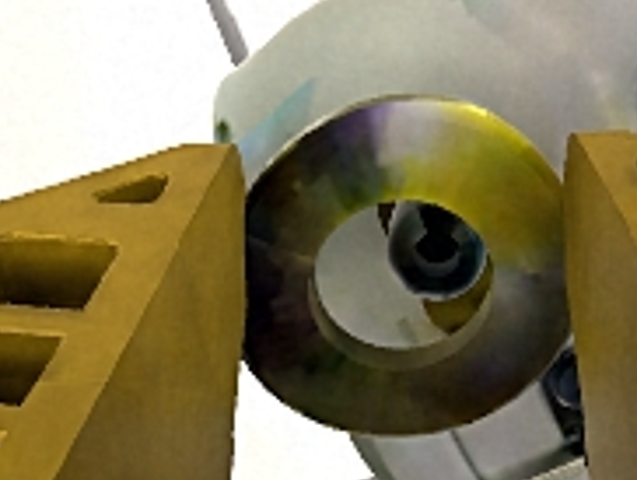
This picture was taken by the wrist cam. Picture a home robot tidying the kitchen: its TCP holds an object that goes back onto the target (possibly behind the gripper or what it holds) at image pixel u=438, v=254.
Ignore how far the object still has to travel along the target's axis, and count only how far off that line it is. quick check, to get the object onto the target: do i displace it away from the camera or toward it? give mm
away from the camera, 2 mm
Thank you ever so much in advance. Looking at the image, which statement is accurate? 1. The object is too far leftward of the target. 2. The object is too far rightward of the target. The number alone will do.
1
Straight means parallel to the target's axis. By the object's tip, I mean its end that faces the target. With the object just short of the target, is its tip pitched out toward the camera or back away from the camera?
Out toward the camera
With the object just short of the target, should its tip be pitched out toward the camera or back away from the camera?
Back away from the camera
